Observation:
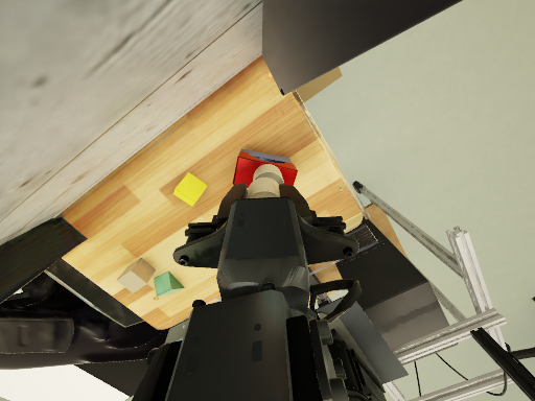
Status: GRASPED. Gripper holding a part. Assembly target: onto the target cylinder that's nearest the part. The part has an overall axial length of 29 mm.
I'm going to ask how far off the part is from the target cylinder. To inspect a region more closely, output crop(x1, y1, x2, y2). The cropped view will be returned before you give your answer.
crop(210, 130, 320, 240)
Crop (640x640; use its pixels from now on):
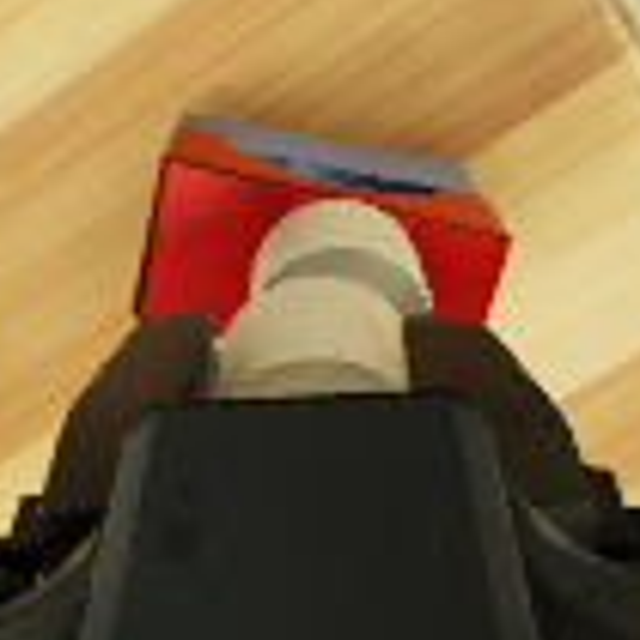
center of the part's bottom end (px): [318, 367]
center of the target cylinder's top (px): [342, 337]
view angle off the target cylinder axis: 20.1°
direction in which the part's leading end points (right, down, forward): [-0.02, -0.43, 0.90]
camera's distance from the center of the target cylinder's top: 18.5 cm
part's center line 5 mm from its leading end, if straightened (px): [318, 379]
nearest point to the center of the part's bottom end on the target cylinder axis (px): [343, 354]
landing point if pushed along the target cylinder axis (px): [317, 350]

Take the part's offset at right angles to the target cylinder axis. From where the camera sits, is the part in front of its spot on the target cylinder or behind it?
behind

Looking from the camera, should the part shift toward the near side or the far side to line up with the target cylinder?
Near side
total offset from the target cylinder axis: 4 mm
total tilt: 2.3°
